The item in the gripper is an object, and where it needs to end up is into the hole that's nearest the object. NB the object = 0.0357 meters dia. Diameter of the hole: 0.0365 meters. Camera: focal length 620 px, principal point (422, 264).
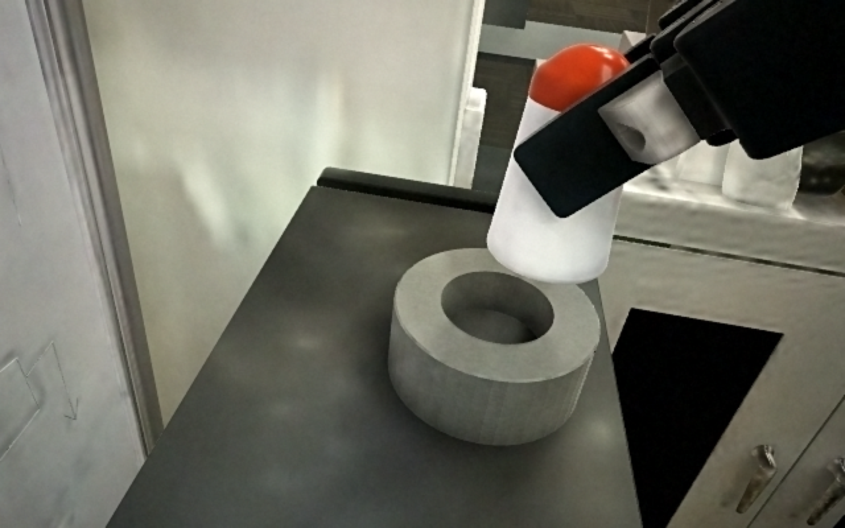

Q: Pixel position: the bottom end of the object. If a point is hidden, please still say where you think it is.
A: (544, 254)

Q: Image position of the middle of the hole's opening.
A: (497, 305)

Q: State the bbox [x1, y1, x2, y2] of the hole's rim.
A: [440, 271, 553, 344]

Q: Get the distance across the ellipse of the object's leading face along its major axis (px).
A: 121

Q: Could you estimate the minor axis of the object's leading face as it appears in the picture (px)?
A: 54

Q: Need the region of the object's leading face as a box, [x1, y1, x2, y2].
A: [486, 227, 604, 287]

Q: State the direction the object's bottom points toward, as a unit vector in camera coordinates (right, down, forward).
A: [-0.12, 0.86, 0.50]

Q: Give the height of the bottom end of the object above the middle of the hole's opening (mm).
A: 22.0

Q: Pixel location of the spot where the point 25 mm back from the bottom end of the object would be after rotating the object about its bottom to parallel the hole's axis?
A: (564, 180)

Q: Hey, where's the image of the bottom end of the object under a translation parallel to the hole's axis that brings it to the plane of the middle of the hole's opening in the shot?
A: (529, 311)

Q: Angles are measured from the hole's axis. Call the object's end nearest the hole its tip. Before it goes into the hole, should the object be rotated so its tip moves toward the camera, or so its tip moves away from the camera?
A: It should be rotated so its tip moves away from the camera.

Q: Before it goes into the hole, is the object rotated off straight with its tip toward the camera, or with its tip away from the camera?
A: It's rotated with its tip toward the camera.

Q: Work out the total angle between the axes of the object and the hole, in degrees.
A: 5.1
